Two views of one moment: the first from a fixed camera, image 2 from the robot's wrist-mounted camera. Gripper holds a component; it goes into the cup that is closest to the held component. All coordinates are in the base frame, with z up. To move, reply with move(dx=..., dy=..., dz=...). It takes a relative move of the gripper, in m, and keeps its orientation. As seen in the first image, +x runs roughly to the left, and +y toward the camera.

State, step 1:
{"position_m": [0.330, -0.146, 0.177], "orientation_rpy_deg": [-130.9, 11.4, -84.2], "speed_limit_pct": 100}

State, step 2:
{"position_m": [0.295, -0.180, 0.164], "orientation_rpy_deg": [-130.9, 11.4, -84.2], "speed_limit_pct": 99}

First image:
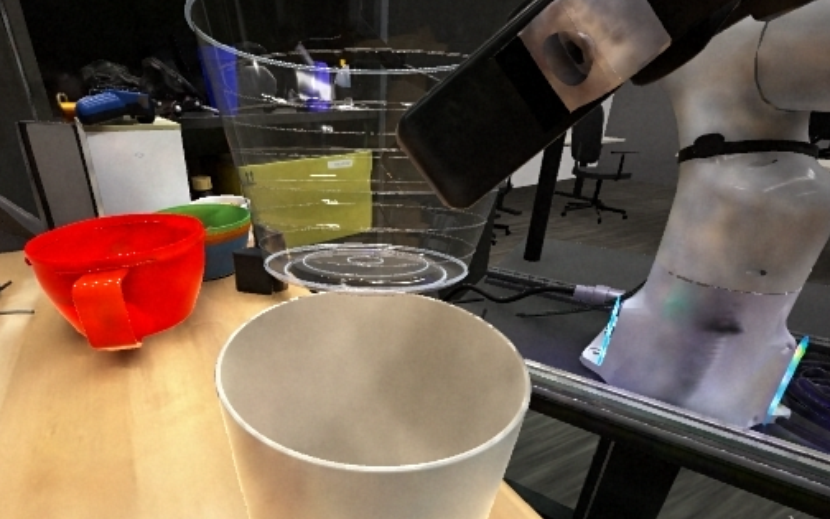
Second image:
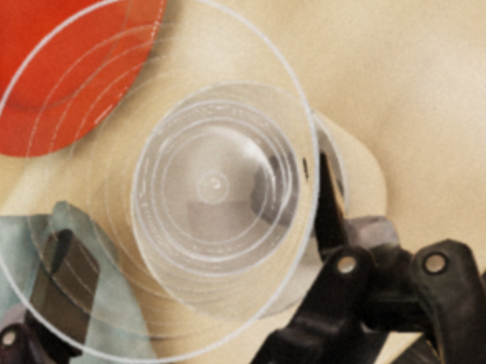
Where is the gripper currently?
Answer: [0.295, -0.180, 0.164]
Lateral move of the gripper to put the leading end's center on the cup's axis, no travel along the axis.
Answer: move(dx=-0.003, dy=0.008, dz=0.000)
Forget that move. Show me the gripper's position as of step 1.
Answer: [0.330, -0.146, 0.177]
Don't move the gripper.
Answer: move(dx=0.000, dy=0.000, dz=0.000)
